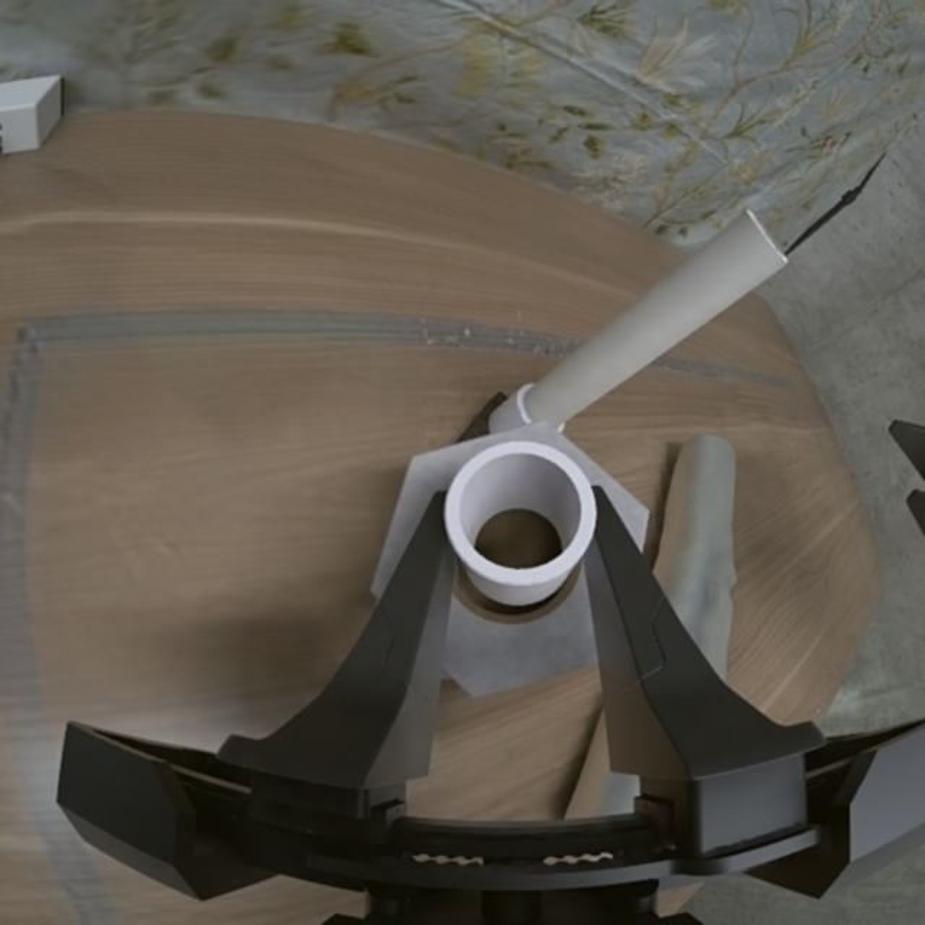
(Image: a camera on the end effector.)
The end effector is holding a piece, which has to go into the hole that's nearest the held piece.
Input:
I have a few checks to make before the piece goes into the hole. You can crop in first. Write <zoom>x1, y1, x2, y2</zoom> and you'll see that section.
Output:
<zoom>420, 440, 640, 660</zoom>
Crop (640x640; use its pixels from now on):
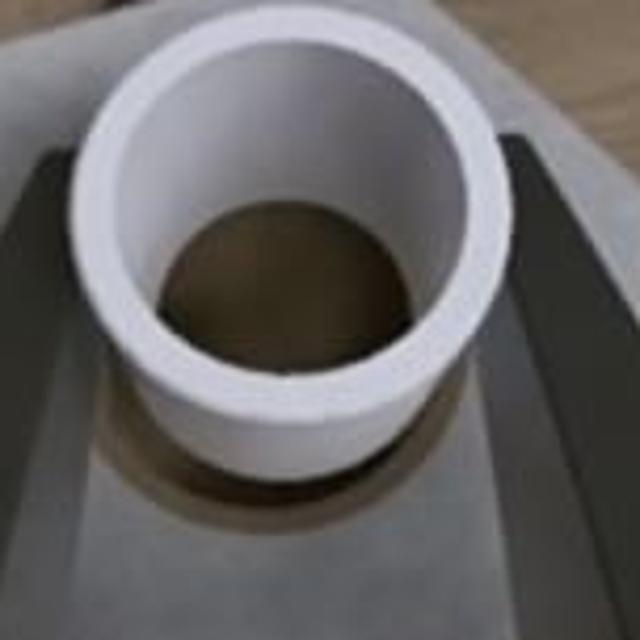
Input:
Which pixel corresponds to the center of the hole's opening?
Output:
(265, 328)
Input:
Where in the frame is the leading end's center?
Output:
(283, 321)
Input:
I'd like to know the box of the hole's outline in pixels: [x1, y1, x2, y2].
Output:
[85, 155, 445, 508]
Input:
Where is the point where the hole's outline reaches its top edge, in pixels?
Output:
(261, 154)
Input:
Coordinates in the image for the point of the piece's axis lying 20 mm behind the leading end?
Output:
(286, 271)
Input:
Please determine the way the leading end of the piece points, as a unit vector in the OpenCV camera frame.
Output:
[0.10, 0.40, 0.91]
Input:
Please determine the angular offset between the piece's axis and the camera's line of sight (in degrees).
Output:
12.9
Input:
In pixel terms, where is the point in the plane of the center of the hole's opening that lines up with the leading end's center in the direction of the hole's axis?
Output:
(283, 324)
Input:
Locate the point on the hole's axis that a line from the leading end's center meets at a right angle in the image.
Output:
(265, 324)
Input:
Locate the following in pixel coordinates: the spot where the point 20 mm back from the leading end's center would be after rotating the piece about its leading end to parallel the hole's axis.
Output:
(285, 288)
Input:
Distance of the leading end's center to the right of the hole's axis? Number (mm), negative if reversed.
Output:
1.9
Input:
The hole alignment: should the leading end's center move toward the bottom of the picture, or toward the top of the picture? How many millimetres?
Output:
0.4 mm down
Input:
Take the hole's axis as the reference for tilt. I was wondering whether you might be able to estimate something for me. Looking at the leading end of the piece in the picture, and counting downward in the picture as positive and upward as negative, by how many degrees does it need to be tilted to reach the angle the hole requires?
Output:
-4.4°
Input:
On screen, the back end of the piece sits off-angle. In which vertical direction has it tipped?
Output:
Up
